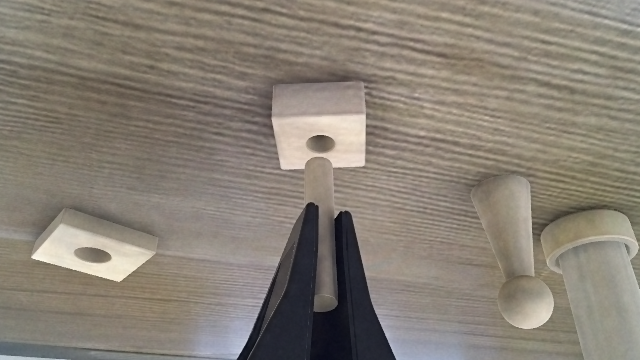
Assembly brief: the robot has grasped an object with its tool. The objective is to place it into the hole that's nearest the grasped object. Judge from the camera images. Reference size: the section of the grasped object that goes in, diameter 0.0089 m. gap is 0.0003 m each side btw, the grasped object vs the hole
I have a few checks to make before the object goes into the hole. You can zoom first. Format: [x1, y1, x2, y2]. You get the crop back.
[210, 60, 420, 270]
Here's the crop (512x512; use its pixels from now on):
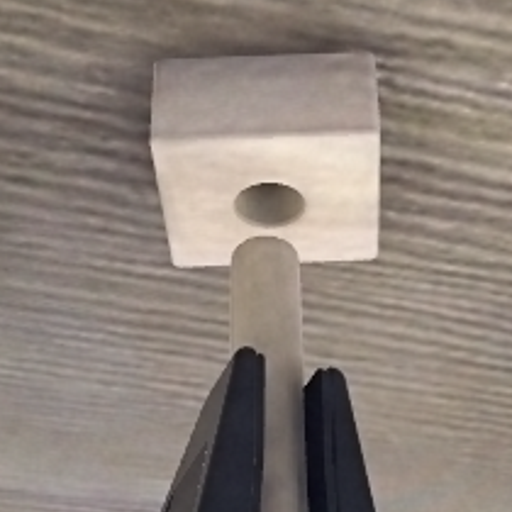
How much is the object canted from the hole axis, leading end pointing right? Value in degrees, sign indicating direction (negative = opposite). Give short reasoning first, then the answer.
Leading end at (264,257)
30 mm back along its center line: (268,448)
If it were straight, that would be at (266,465)
The difference has a component of 2.7 px right
At about 8.67 px/mm, that's 2.7 / 8.67 = 0.3 mm
Its back end leans asin(0.3 / 30) = 1° that way, so its leading end points left
So: -1
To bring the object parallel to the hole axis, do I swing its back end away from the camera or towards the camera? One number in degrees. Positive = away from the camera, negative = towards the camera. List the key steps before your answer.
If it were straight, the object would be seen about 54° from end-on
It's seen about 47° from end-on
Its back end leans 54 - 47 = 7° towards the camera, so its leading end points away from the camera
So: 7
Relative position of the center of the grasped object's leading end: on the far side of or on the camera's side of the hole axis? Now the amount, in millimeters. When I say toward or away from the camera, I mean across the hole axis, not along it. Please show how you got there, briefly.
Leading end at (264,257), hole at (269,207)
Gap along the axis ≈ 13.5 mm
Pushed straight in, it lands at (264,175)
Its miss has a component of 31.7 px towards the camera
Scale that way ≈ 4.59 px/mm
Offset = 31.7 / 4.59 = 6.9 mm
So: Camera's side, 6.9 mm
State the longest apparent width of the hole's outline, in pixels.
70 px
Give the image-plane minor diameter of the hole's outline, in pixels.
43 px
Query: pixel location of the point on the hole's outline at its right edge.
(305,207)
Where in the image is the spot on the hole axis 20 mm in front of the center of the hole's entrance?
(270,328)
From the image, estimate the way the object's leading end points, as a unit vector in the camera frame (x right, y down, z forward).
[-0.02, -0.75, 0.66]
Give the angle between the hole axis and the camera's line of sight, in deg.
52°
